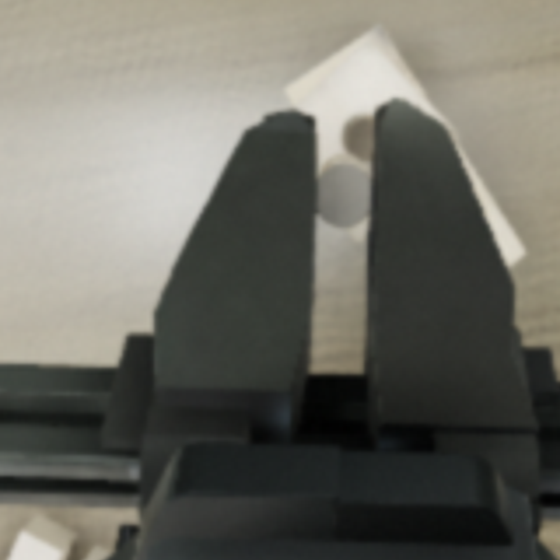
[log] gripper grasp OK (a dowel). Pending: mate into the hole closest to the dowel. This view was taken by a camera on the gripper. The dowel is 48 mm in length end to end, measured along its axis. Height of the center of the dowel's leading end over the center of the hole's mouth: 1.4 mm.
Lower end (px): (343, 177)
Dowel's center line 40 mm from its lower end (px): (343, 191)
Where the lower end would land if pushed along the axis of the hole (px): (343, 177)
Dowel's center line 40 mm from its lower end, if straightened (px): (340, 176)
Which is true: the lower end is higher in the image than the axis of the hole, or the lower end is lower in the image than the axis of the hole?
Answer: Lower
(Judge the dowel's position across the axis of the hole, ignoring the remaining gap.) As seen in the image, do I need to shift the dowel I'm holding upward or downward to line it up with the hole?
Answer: upward
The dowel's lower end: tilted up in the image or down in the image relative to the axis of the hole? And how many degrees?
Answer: Up, 3°
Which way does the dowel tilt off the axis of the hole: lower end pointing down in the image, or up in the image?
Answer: Up
